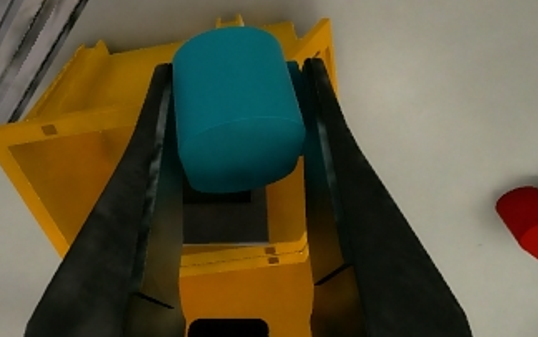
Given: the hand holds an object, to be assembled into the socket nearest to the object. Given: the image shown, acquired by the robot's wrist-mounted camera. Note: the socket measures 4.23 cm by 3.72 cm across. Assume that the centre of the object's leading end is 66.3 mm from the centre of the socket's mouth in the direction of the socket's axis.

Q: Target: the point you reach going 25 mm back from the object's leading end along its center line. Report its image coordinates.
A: [235, 126]

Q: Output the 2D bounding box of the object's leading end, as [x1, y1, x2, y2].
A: [213, 114, 262, 194]

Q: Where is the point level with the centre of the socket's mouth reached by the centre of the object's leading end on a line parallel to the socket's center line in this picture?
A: [240, 184]

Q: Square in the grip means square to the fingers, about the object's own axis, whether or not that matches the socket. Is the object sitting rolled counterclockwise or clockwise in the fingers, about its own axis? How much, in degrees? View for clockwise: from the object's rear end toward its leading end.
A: 8.7° counterclockwise

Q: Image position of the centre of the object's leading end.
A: [237, 152]

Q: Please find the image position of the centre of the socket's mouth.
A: [213, 168]

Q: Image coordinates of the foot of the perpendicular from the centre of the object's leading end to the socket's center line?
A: [201, 131]

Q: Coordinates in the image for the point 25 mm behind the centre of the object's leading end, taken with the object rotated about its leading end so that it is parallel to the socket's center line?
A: [235, 133]

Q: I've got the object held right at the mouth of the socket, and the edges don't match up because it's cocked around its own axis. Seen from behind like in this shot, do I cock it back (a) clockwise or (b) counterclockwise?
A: a

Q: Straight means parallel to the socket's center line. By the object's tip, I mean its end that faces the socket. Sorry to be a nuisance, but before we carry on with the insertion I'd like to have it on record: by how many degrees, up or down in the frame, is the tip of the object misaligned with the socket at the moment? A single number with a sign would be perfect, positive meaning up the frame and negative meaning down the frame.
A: -5.7°

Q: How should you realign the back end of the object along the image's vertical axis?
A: Tilt it down

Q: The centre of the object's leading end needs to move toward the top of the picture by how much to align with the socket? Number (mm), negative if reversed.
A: 9

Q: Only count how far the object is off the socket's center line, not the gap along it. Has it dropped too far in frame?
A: Yes
